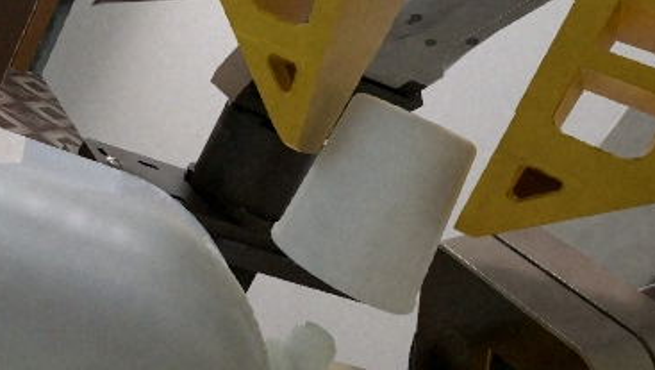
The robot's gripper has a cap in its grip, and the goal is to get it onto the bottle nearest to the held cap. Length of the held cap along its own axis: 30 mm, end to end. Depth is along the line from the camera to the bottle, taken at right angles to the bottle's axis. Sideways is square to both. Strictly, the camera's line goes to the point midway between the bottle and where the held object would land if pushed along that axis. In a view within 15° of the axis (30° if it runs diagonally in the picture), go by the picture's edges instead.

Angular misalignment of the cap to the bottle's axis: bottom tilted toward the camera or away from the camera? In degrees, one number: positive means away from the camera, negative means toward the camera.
-3
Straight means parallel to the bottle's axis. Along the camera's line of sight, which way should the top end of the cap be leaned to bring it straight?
Toward the camera
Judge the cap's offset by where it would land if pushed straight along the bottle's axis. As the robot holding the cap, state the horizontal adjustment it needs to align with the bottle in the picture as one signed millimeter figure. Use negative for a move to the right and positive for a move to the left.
-1.9 mm
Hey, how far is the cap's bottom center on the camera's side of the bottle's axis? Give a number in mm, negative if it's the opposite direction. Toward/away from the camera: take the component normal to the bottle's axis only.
-8.8
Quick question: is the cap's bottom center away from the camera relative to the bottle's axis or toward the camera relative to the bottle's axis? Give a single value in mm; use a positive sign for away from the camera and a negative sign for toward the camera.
+8.8
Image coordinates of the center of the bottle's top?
[319, 331]
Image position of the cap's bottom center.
[338, 270]
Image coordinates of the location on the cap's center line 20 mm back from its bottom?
[389, 169]
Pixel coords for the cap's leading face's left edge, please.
[270, 231]
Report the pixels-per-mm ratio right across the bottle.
7.0
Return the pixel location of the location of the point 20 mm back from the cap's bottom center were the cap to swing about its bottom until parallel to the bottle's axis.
[391, 171]
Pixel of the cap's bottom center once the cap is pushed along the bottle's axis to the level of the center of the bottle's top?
[317, 309]
